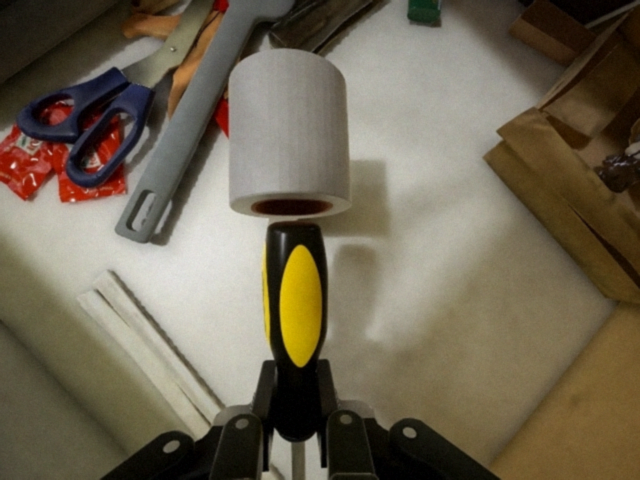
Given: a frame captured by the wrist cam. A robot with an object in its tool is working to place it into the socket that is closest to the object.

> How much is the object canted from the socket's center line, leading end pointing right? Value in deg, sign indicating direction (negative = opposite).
0

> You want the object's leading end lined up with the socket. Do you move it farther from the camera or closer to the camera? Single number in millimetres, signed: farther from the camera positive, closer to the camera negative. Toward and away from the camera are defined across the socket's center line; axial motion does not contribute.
8.1

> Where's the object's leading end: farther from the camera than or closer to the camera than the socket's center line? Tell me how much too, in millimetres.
Closer, 8.1 mm

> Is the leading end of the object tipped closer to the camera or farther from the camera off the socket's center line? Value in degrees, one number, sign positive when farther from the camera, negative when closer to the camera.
-15

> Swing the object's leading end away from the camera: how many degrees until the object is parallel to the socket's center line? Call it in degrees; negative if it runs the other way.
15
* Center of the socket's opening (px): (291, 208)
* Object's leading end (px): (293, 221)
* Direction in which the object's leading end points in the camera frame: [0.00, -0.99, -0.17]
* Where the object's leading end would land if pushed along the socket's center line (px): (293, 204)
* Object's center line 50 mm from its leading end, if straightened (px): (297, 347)
